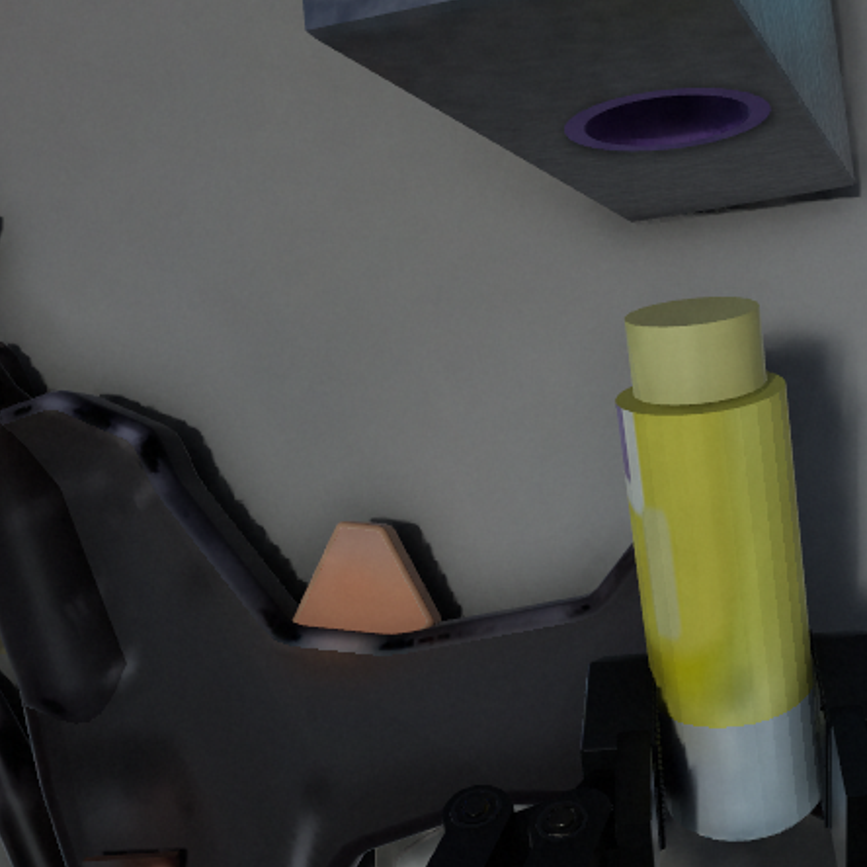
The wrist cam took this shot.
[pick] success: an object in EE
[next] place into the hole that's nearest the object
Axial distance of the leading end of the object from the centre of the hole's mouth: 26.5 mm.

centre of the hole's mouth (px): [668, 121]
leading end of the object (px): [691, 311]
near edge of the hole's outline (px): [665, 96]
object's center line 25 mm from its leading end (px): [713, 507]
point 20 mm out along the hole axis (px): [686, 272]
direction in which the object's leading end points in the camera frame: [-0.10, -0.97, -0.23]
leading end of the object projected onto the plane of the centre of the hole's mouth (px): [666, 96]
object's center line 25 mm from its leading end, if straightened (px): [716, 520]

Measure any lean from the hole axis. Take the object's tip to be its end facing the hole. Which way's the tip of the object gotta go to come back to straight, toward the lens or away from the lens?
Away

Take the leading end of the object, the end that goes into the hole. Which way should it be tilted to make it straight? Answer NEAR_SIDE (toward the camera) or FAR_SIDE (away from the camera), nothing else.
FAR_SIDE

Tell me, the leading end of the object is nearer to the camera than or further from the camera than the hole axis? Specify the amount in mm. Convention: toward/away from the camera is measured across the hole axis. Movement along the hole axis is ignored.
10.8 mm nearer

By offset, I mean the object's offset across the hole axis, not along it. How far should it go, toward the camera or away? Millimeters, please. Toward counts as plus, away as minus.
-10.8 mm
